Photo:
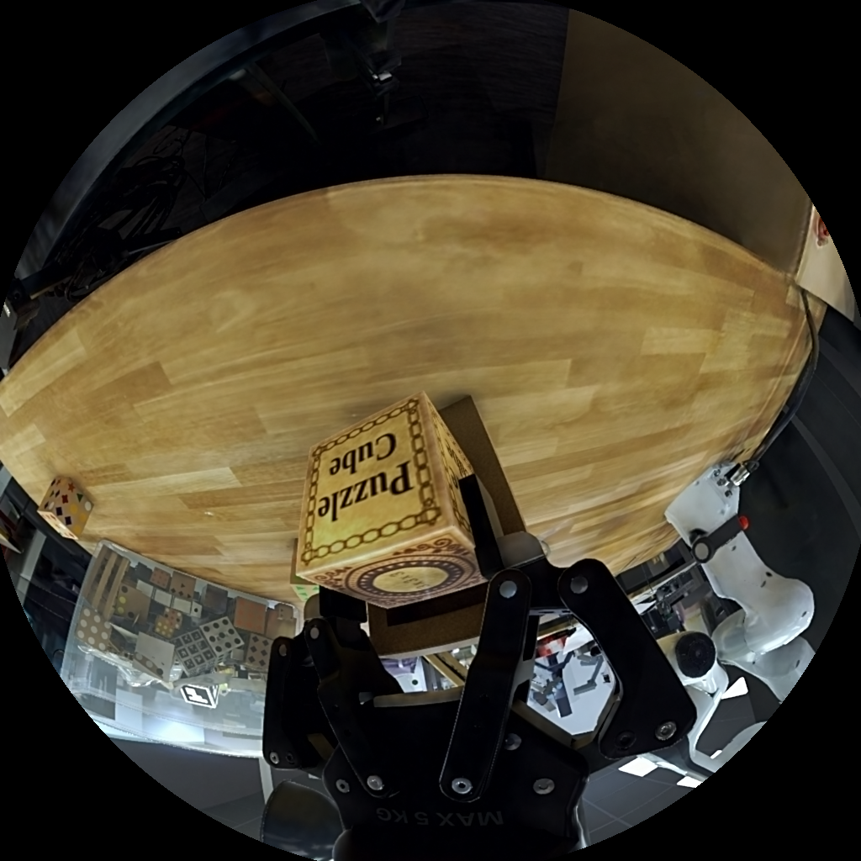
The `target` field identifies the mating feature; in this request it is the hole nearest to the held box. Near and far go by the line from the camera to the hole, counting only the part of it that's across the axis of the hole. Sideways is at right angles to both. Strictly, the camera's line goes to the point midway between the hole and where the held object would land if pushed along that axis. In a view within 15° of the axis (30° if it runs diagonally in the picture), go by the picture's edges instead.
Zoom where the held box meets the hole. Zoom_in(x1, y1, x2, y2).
zoom_in(290, 400, 560, 670)
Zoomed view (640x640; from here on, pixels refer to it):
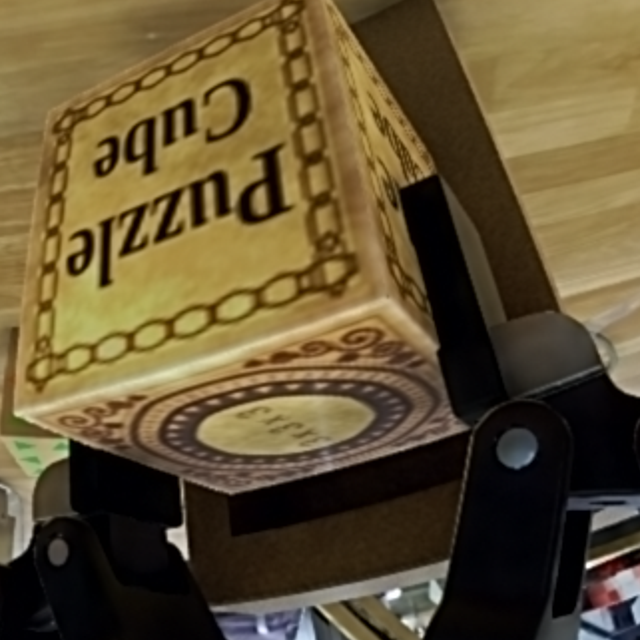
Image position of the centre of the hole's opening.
[336, 369]
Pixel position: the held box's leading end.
[336, 324]
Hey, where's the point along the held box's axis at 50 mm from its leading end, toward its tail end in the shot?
[197, 207]
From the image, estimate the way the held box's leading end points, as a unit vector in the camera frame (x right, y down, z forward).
[0.43, 0.61, 0.67]
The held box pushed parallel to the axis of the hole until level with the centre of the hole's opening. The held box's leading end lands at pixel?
[358, 341]
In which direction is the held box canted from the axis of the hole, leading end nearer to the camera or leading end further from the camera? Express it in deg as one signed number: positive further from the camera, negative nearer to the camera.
1
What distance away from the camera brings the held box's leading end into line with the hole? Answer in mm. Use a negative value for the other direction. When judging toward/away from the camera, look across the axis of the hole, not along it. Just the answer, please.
0.1
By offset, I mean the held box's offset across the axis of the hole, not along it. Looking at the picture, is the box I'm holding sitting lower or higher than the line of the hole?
higher
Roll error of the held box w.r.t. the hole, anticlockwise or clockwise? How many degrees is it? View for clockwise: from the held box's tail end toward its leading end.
clockwise, 1°
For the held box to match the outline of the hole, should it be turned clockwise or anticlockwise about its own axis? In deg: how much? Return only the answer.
anticlockwise, 1°
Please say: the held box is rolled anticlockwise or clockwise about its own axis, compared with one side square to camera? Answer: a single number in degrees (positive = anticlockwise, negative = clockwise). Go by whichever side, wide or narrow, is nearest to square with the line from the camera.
-36
